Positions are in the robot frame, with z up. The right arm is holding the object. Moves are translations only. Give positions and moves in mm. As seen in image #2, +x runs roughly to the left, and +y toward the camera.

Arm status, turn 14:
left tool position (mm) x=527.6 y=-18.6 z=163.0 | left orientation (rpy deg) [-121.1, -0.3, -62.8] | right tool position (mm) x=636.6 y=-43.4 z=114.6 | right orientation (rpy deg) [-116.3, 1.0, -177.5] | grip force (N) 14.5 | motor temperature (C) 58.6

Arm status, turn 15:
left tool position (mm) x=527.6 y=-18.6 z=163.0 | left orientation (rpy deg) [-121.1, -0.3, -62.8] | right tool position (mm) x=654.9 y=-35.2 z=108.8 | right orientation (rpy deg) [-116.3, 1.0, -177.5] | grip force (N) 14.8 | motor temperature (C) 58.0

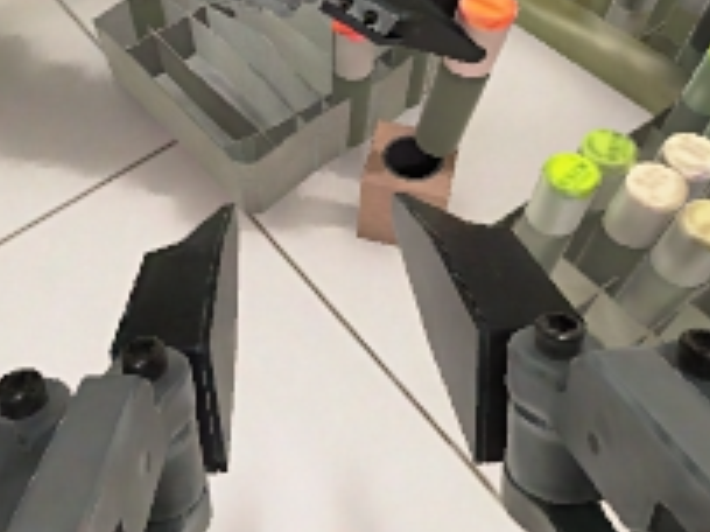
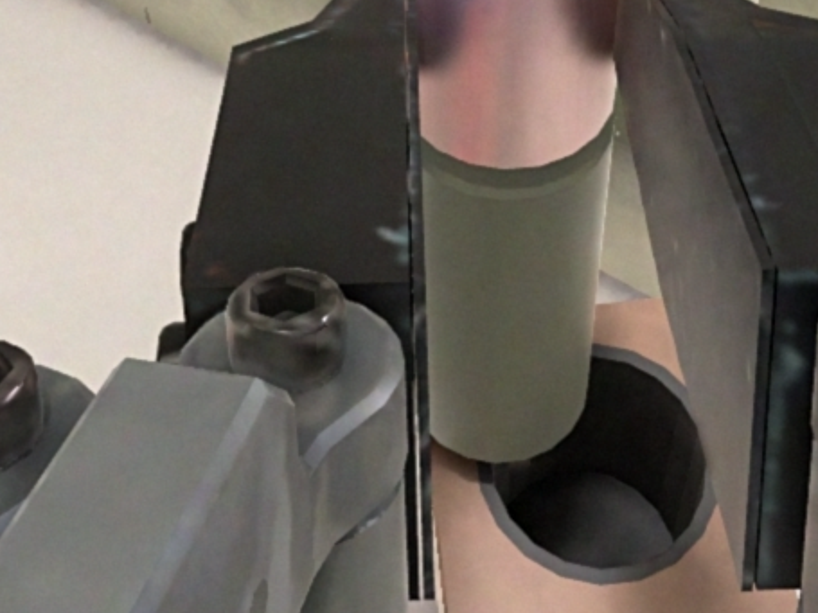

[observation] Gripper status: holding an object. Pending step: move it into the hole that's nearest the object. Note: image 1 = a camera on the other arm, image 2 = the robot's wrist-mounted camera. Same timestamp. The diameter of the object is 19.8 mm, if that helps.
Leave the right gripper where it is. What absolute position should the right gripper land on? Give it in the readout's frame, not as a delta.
x=654.9 y=-35.2 z=108.8
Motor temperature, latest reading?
58.0 C
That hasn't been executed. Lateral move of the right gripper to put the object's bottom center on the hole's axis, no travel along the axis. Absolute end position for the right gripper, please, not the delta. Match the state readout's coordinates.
x=644.0 y=-28.4 z=108.8
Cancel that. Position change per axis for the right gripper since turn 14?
x=18.3 y=8.2 z=-5.8
